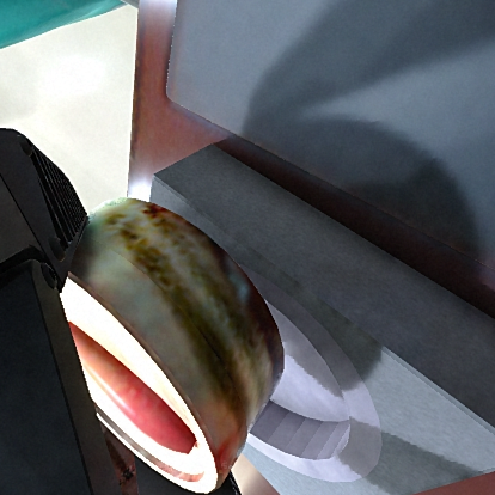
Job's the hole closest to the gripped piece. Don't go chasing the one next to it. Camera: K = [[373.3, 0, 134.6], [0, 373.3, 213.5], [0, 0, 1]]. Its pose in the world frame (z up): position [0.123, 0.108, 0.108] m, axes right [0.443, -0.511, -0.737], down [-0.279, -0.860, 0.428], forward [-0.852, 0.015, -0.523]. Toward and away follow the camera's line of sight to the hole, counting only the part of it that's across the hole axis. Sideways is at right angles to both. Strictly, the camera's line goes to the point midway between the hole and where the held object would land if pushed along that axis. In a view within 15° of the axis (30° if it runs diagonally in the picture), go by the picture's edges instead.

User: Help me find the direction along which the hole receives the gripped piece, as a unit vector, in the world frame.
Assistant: [0.00, 0.00, -1.00]
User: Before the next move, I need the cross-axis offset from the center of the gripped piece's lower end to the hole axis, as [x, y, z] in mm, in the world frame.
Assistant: [-9.7, -36.2, 0.0]
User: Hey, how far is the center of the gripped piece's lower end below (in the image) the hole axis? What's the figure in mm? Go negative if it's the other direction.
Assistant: -29.7
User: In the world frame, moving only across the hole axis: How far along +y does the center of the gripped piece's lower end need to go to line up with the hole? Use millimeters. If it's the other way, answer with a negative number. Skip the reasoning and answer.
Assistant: -36.2
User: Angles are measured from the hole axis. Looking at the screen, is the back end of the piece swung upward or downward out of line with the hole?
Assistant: downward
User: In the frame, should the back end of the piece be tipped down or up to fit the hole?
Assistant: up
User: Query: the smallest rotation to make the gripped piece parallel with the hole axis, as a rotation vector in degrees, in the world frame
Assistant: [-5, -2, 0]
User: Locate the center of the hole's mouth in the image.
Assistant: (237, 363)
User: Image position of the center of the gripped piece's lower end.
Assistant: (170, 300)
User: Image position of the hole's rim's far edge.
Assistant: (199, 387)
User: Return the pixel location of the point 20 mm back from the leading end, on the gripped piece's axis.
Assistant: (128, 342)
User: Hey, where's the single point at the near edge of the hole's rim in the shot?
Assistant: (295, 325)
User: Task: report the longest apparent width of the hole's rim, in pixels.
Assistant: 242
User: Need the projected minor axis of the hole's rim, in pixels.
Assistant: 111
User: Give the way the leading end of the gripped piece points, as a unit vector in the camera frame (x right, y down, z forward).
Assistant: [0.67, -0.50, 0.55]
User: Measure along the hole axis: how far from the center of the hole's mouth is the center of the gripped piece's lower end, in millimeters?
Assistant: 16.3 mm
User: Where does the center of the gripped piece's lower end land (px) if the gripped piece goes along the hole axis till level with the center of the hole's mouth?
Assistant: (202, 274)
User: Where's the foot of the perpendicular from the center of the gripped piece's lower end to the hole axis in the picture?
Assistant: (209, 393)
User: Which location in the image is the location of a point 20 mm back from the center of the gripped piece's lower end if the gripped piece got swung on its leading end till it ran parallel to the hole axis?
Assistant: (123, 337)
